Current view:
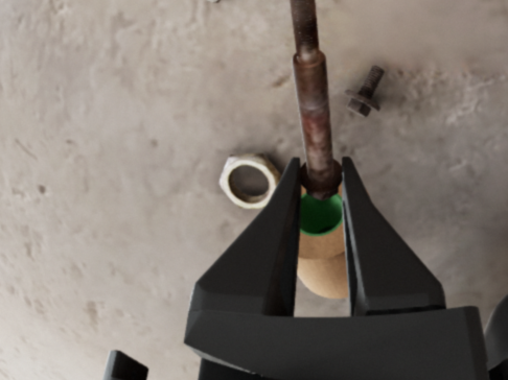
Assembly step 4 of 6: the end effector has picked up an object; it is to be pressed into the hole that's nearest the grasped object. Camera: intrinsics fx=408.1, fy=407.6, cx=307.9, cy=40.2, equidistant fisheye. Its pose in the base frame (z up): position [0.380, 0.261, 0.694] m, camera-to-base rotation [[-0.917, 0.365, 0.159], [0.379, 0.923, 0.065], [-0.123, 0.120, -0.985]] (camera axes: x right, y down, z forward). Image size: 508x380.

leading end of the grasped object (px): [322, 187]
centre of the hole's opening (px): [318, 211]
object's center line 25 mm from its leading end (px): [318, 150]
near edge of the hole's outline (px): [326, 232]
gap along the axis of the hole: 20.6 mm
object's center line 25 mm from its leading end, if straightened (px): [309, 151]
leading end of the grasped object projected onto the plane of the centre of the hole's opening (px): [331, 210]
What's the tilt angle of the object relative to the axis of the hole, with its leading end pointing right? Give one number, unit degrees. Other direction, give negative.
-7
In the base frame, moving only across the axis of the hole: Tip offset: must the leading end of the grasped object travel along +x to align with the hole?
yes
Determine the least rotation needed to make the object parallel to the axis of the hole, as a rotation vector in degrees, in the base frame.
[0, 4, 6]
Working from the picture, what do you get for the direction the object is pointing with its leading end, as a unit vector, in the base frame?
[0.31, 0.81, -0.50]
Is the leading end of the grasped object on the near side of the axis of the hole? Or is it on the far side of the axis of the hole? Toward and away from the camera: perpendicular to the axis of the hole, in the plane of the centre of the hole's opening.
near side
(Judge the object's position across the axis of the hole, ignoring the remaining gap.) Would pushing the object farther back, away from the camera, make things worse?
No
